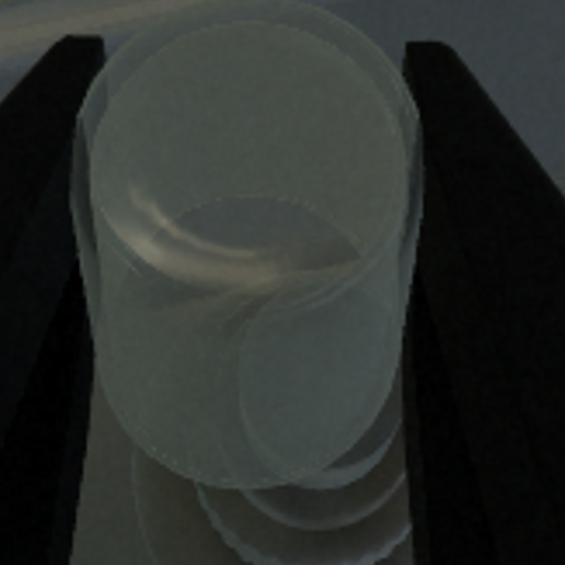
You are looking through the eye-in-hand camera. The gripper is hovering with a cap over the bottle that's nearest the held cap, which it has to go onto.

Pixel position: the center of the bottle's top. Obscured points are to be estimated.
(324, 369)
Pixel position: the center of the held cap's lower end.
(248, 328)
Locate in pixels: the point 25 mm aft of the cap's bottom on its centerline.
(248, 155)
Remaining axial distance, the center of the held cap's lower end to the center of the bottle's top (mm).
Unclear from nearly end-on: roughly 7 to 22 mm. A look from the side would help.
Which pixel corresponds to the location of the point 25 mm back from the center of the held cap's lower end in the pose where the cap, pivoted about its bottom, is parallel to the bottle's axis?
(245, 238)
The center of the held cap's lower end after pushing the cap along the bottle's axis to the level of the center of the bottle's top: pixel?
(249, 366)
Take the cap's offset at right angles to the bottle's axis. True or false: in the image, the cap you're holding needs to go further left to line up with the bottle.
False
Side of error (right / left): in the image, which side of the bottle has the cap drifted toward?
Left
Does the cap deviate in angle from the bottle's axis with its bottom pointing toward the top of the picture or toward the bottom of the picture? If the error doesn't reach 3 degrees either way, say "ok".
down
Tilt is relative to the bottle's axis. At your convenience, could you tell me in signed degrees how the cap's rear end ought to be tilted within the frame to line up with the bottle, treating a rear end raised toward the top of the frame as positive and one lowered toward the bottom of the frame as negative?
-11°
